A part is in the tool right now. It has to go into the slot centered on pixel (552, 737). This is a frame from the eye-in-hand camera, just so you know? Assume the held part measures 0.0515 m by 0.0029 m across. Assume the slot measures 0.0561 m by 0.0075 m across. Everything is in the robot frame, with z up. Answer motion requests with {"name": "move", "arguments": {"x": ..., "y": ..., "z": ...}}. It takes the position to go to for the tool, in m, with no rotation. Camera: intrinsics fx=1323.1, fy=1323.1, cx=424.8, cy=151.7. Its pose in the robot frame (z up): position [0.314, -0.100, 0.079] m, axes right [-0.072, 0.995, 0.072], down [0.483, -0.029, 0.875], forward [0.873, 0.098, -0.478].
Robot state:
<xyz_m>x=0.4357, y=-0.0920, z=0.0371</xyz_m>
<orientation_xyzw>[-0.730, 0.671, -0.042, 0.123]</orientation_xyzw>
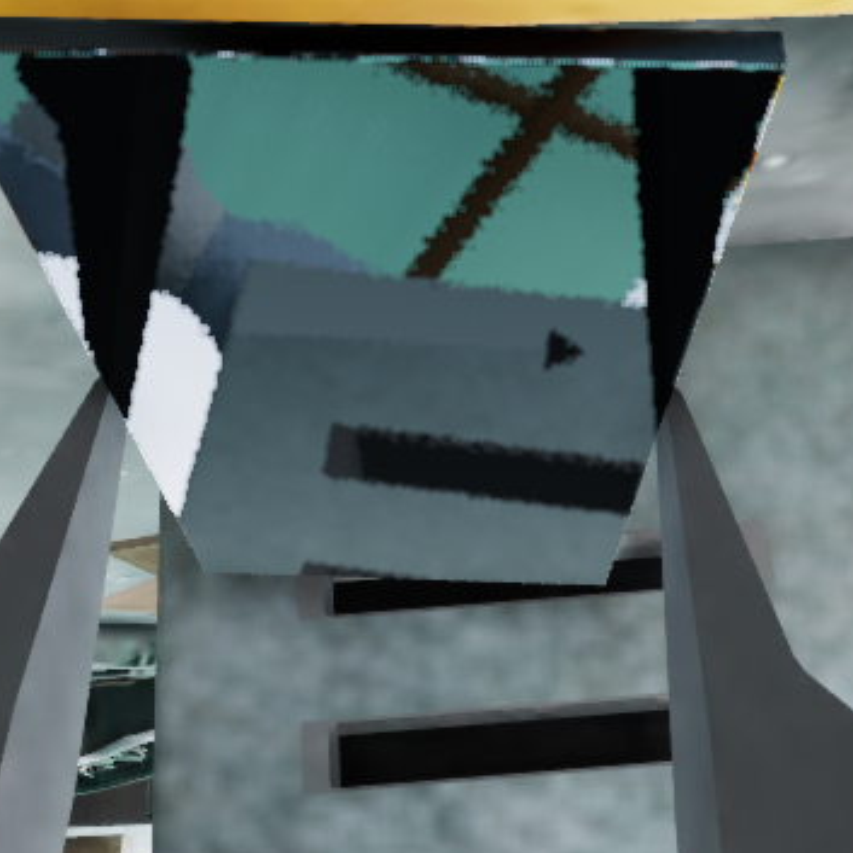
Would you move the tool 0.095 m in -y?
{"name": "move", "arguments": {"x": 0.4357, "y": -0.1870, "z": 0.0371}}
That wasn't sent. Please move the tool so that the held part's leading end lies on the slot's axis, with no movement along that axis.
{"name": "move", "arguments": {"x": 0.4341, "y": -0.0751, "z": 0.0579}}
